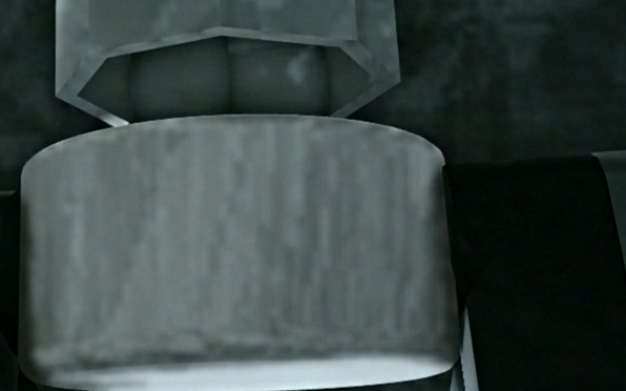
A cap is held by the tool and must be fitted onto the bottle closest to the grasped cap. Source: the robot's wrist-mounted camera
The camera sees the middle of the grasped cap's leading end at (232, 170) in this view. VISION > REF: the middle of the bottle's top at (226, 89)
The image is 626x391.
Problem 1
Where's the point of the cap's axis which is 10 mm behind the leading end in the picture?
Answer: (237, 313)

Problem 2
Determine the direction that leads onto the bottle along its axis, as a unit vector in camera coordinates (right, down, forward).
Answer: [-0.03, -0.95, 0.32]

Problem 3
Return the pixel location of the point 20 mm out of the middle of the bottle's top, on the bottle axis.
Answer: (237, 378)

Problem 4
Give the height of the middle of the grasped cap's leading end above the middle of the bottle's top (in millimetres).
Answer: 5.5

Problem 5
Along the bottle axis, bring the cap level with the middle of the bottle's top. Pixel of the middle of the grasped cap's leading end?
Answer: (229, 96)

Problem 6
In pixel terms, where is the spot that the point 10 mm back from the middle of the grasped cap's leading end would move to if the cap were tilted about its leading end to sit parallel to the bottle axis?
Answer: (237, 313)

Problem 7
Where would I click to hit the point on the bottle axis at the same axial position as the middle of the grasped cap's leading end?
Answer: (229, 164)

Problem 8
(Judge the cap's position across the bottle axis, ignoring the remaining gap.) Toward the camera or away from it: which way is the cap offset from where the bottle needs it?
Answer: Away

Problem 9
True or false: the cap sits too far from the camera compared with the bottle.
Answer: True

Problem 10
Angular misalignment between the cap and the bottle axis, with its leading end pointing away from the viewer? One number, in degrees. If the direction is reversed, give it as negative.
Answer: -1

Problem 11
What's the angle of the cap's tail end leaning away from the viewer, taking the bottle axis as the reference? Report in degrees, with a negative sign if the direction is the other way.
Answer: +1
